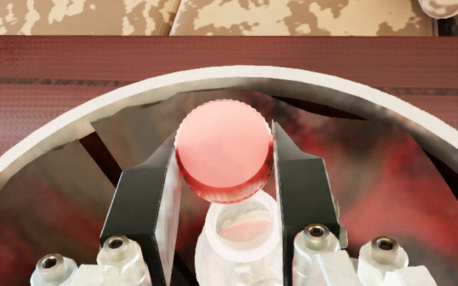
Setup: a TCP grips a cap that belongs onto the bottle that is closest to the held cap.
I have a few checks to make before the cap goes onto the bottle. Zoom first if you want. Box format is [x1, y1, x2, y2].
[120, 56, 350, 286]
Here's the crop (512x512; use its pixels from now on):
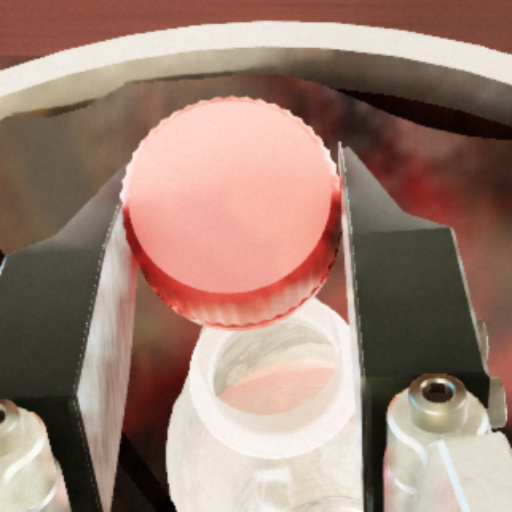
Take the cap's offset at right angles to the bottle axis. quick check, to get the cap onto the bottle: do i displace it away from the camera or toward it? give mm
toward the camera, 4 mm
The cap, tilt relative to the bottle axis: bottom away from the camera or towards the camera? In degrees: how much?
away, 15°
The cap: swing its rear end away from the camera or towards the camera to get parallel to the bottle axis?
away
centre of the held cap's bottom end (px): (237,231)
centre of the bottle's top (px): (274,370)
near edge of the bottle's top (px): (299,452)
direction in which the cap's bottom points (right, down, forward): [0.06, 0.32, 0.95]
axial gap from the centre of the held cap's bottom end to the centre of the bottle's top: 45 mm
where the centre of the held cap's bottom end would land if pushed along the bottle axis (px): (272,351)
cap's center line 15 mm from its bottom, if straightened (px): (221,176)
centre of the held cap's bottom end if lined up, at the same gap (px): (239,253)
